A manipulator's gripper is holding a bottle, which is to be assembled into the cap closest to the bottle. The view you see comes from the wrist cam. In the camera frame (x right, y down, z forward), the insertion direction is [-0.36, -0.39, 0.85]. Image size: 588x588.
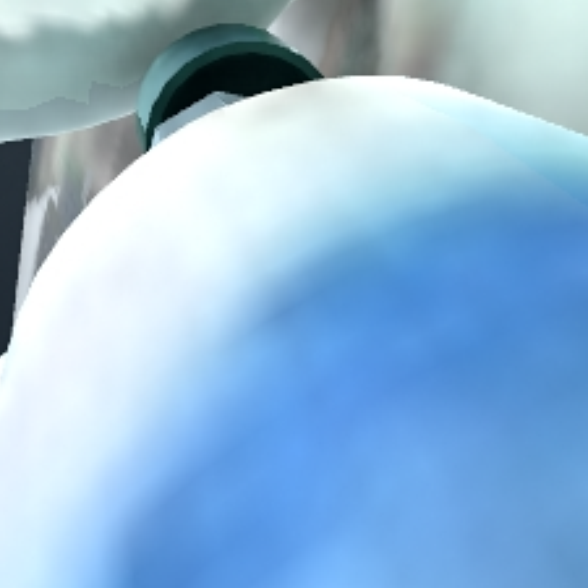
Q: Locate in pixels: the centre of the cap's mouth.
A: (246, 138)
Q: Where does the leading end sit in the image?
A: (227, 171)
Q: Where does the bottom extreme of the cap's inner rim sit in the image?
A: (251, 217)
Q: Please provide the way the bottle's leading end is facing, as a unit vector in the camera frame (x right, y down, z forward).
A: [-0.35, -0.40, 0.85]
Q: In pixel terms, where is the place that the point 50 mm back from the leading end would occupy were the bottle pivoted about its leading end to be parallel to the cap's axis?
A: (334, 350)
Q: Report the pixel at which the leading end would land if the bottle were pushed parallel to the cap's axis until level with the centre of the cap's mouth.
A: (223, 165)
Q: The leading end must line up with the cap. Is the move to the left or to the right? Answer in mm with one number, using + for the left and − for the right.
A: -4.4
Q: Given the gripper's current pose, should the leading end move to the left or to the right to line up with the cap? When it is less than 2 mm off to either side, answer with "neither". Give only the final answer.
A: right
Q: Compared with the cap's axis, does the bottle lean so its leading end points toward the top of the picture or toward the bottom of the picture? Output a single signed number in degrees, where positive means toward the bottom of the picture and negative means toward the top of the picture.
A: -1
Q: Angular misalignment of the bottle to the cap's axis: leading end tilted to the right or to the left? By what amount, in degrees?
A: right, 1°
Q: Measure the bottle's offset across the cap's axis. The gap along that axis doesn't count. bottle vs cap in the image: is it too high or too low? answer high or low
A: low
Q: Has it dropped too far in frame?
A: Yes
